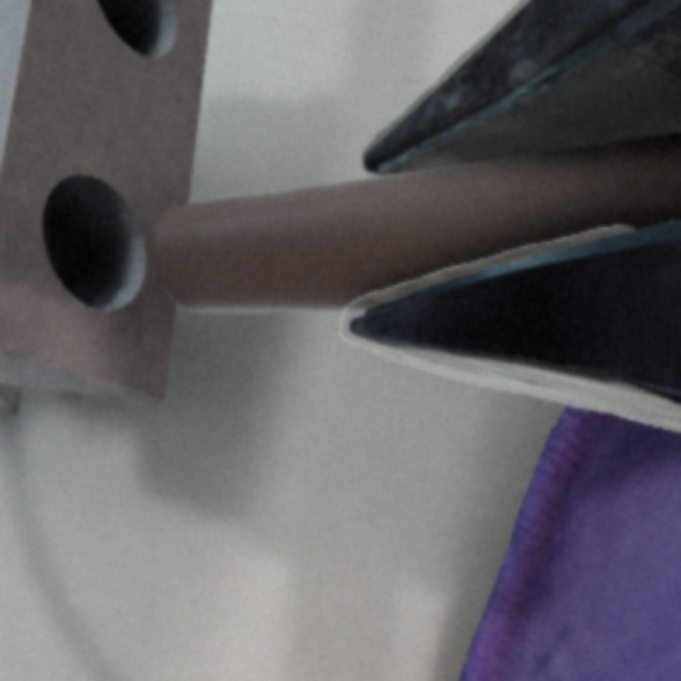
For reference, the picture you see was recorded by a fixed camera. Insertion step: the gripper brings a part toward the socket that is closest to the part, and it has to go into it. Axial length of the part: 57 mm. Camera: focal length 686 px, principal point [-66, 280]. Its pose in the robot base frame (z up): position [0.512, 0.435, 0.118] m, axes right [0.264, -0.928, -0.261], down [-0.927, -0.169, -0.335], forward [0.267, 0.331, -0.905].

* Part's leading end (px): [188, 259]
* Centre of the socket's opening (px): [98, 243]
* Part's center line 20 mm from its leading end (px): [377, 245]
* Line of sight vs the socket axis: 53 deg
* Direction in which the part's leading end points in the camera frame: [-0.62, 0.04, 0.79]
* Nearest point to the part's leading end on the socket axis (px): [142, 238]
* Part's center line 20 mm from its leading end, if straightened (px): [378, 245]
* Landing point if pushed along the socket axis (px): [144, 262]
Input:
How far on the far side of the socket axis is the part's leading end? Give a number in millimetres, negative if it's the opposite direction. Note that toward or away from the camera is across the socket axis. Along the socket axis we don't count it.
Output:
9
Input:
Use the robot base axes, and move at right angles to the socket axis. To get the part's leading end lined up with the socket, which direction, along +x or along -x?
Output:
-x
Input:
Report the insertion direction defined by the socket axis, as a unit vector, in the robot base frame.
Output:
[0.00, 0.83, -0.55]
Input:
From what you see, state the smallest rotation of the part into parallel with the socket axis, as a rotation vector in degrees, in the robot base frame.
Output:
[1, 0, 0]
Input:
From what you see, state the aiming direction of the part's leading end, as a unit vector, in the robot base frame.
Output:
[0.01, 0.82, -0.57]
